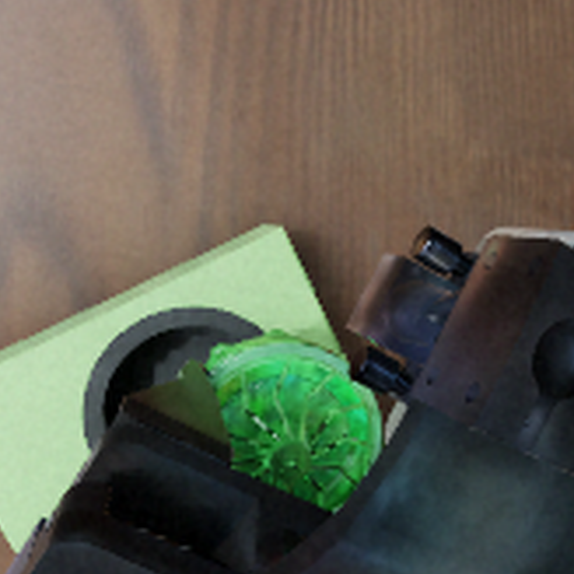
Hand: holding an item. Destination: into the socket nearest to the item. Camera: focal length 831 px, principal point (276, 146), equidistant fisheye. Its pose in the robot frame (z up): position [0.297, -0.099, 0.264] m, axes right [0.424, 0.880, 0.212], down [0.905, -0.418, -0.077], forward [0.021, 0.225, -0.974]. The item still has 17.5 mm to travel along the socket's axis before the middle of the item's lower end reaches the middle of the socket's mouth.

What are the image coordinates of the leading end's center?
(268, 416)
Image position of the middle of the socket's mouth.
(193, 415)
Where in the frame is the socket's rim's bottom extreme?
(195, 500)
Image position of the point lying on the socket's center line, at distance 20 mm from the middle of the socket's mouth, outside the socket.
(202, 433)
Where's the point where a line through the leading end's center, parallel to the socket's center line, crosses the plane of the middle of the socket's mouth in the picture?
(256, 402)
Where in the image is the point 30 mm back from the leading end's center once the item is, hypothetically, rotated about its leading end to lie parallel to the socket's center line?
(295, 446)
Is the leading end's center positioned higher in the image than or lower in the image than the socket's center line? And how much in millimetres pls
higher, 3.2 mm
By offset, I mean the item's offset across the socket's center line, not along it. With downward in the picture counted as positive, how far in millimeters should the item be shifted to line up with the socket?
+3.2 mm
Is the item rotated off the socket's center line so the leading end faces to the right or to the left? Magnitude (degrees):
right, 3°
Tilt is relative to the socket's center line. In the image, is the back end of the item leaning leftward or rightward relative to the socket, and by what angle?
Leftward, 3°
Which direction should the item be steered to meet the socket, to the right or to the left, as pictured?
It should be steered to the left.
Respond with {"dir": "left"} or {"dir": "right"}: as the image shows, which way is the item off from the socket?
{"dir": "right"}
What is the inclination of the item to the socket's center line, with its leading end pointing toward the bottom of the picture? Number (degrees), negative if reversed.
-5
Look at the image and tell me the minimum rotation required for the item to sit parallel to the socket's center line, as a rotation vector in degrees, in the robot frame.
[-5, -3, 0]
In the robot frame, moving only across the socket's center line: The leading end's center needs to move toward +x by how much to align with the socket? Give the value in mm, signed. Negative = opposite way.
-5.0
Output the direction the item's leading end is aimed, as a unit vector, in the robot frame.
[-0.05, 0.08, -1.00]
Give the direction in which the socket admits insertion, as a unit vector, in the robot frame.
[0.00, 0.00, -1.00]
